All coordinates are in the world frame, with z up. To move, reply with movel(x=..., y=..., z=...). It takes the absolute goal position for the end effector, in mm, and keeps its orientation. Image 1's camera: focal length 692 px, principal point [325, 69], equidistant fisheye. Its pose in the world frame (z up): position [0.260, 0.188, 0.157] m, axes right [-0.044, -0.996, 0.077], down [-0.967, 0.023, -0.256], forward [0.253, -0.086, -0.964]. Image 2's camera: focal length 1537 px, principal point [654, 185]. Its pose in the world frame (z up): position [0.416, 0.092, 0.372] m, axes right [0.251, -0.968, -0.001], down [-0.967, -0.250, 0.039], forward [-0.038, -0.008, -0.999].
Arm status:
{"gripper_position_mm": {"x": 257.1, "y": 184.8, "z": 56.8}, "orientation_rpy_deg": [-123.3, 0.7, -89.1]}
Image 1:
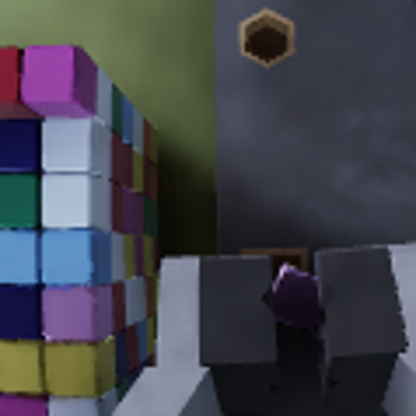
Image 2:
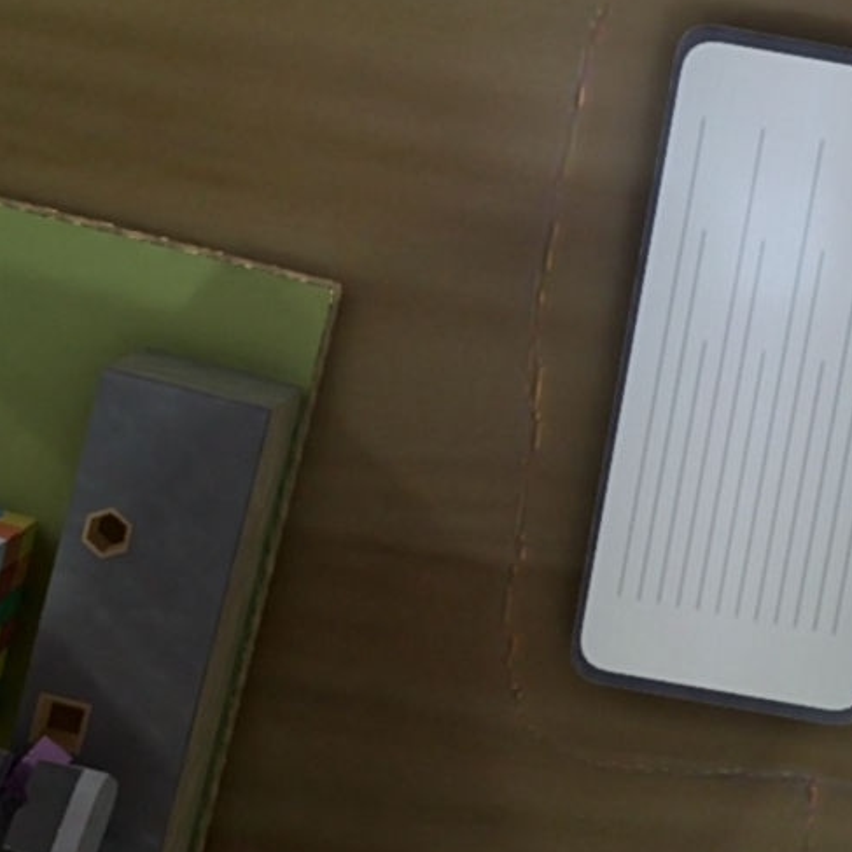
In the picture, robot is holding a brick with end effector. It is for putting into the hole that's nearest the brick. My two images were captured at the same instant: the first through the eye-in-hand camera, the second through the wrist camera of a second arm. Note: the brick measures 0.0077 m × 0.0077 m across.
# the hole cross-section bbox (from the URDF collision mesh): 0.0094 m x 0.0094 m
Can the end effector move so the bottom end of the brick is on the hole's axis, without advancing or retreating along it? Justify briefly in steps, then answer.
Now at {"x": 257.1, "y": 184.8, "z": 56.8}
Move by {"x": 1.7, "y": 3.2, "z": 0.0}
x: 257.1 + 1.7 = 258.8
y: 184.8 + 3.2 = 188.0
z: 56.8 + 0.0 = 56.8
Answer: movel(x=258.8, y=188.0, z=56.8)
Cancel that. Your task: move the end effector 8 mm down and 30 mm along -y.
movel(x=257.1, y=154.8, z=48.8)
